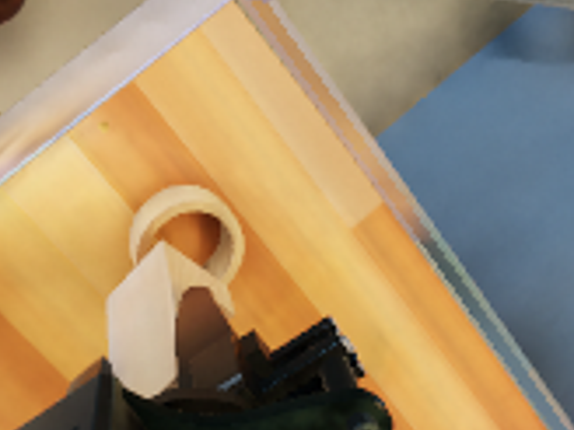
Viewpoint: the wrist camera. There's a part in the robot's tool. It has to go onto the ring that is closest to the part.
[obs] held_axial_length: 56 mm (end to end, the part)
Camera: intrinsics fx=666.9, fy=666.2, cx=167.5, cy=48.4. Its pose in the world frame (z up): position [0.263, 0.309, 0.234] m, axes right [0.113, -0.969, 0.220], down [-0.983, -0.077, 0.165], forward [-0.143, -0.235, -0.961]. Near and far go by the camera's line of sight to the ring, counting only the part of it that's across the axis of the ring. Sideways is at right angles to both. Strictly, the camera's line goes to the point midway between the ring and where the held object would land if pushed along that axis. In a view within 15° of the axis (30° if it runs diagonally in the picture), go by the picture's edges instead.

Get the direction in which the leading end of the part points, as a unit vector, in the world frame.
[0.13, -0.10, -0.99]
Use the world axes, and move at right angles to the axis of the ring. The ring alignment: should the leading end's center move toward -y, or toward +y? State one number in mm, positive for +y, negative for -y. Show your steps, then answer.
Move to the right ≈ 13.1 mm, along [0.51, -0.86, 0.00]
Move away from the viewer ≈ 0.0 mm, along [-0.86, -0.51, 0.00]
y: 13.1 × -0.86 + 0.0 × -0.51 = -11.3 mm
So: -11.3
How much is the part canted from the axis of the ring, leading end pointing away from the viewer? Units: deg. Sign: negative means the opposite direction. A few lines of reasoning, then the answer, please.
Leading end at (167, 291)
10 mm back along its center line: (170, 311)
If it were straight, that would be at (174, 307)
The difference has a component of 1.8 px away from the viewer
At about 2.77 px/mm, that's 1.8 / 2.77 = 0.6 mm
Its tail end leans asin(0.6 / 10) = 3° that way, so its leading end points toward the viewer
So: -3
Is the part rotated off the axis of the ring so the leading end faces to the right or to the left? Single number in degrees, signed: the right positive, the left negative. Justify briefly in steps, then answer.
Leading end at (167, 291)
10 mm back along its center line: (170, 311)
If it were straight, that would be at (174, 307)
The difference has a component of 4.8 px to the left
At about 3.18 px/mm, that's 4.8 / 3.18 = 1.5 mm
Its tail end leans asin(1.5 / 10) = 9° that way, so its leading end points to the right
So: 9
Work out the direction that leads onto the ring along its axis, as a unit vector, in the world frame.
[0.00, 0.00, -1.00]
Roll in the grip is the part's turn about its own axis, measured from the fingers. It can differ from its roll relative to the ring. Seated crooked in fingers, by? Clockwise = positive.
-13°
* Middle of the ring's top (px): (191, 253)
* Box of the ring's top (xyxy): [136, 200, 244, 305]
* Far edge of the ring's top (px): (212, 298)
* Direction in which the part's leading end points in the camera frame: [-0.11, -0.29, 0.95]
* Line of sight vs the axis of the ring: 30°
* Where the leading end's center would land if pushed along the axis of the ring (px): (158, 270)
